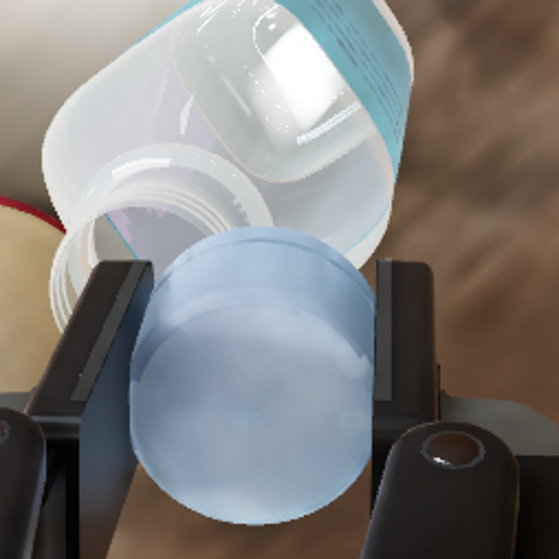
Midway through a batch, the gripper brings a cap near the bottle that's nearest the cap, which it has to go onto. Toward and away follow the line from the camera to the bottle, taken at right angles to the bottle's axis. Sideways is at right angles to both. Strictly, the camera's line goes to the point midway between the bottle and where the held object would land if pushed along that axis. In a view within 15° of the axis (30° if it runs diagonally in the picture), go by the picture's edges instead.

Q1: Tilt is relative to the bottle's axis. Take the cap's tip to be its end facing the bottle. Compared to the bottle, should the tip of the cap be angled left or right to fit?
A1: Right.
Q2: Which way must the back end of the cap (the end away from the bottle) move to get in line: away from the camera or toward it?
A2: Toward it
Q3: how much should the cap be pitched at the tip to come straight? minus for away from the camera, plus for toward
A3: -5°
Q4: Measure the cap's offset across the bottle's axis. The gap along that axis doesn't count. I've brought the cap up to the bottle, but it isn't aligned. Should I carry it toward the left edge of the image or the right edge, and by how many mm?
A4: The left edge, 17 mm
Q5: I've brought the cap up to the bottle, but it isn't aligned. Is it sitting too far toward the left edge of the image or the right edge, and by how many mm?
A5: The right edge, 17 mm
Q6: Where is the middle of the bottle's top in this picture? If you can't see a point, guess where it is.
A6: (142, 295)
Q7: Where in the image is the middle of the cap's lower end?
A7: (263, 336)
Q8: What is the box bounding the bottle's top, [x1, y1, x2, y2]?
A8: [47, 198, 238, 391]
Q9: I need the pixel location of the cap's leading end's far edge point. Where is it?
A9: (212, 434)
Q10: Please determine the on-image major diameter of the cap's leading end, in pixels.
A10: 242
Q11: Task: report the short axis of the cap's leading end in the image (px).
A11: 220
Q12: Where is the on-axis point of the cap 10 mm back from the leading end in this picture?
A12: (256, 384)
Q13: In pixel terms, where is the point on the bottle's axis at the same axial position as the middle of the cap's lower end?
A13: (121, 328)
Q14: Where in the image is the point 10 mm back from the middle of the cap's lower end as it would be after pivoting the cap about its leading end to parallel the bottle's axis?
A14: (249, 373)
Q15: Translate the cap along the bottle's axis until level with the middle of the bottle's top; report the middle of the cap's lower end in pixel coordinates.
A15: (276, 301)
